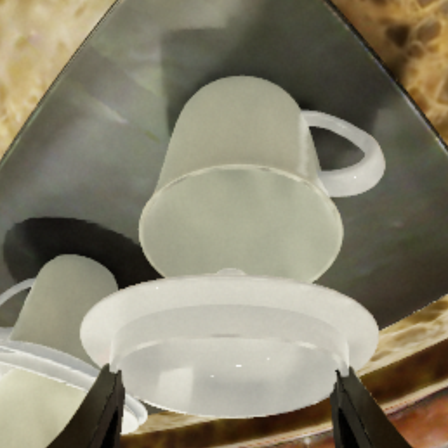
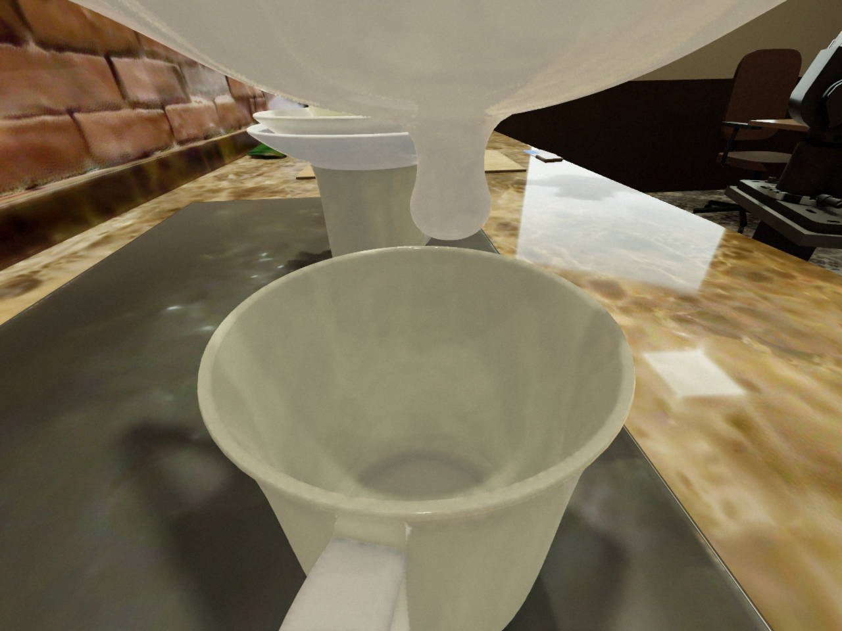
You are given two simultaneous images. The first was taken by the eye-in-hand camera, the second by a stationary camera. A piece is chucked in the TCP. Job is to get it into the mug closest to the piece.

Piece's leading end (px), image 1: (230, 273)
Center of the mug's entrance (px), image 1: (240, 246)
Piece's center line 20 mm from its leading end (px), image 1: (230, 317)
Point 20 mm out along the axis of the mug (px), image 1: (239, 283)
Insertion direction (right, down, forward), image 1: [0.04, -0.55, 0.83]
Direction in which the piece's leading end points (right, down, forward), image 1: [0.02, -0.56, 0.83]
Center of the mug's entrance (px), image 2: (415, 318)
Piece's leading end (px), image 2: (450, 235)
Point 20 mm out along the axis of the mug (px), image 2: (412, 232)
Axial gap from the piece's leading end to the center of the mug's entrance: 19.8 mm
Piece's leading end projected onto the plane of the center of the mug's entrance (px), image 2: (448, 321)
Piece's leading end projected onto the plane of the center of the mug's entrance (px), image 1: (232, 236)

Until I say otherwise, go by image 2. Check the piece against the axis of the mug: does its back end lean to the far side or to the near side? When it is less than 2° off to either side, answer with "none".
none
